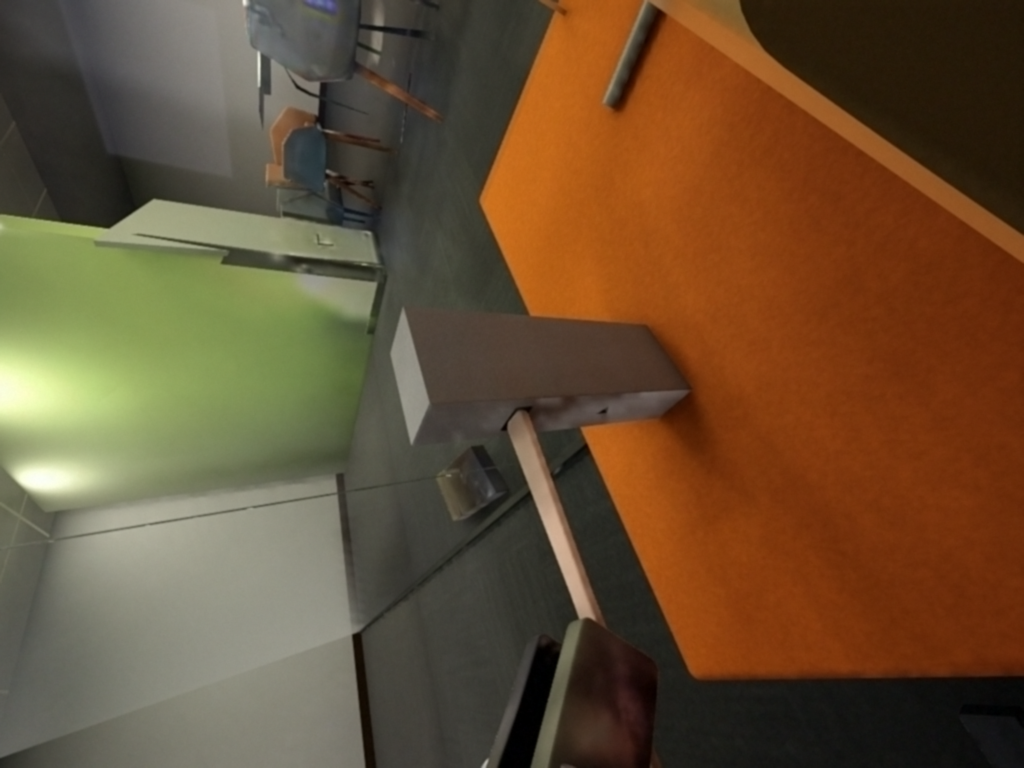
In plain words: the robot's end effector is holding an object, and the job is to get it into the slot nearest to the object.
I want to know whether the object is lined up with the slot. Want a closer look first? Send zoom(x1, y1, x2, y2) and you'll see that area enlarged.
zoom(450, 380, 610, 540)
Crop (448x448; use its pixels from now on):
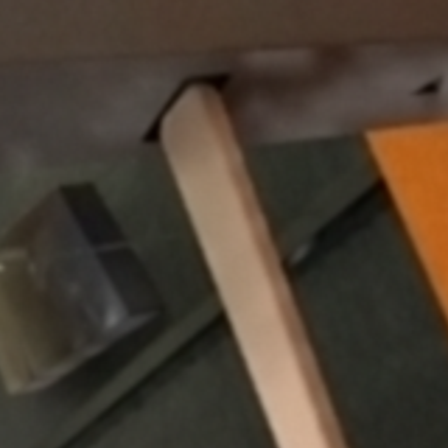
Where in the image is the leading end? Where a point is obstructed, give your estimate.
(183, 100)
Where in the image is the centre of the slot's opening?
(185, 109)
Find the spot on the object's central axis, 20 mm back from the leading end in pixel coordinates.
(235, 241)
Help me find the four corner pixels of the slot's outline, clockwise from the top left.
(185, 76), (234, 72), (184, 138), (137, 143)
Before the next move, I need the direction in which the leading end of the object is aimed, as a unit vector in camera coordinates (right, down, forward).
[-0.31, -0.80, 0.51]
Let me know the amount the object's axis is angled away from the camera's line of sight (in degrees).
64.3°
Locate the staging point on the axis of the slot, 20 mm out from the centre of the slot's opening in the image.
(240, 246)
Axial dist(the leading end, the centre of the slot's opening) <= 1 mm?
yes
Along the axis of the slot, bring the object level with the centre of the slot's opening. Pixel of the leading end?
(182, 99)
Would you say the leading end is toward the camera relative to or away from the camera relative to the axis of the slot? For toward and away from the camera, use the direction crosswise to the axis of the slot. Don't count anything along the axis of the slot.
toward
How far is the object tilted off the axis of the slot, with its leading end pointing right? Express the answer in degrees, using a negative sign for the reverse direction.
1.4
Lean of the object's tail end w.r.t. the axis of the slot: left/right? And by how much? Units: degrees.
left, 1.4°
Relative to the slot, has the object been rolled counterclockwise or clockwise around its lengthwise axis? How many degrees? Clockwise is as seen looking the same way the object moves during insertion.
clockwise, 2.8°
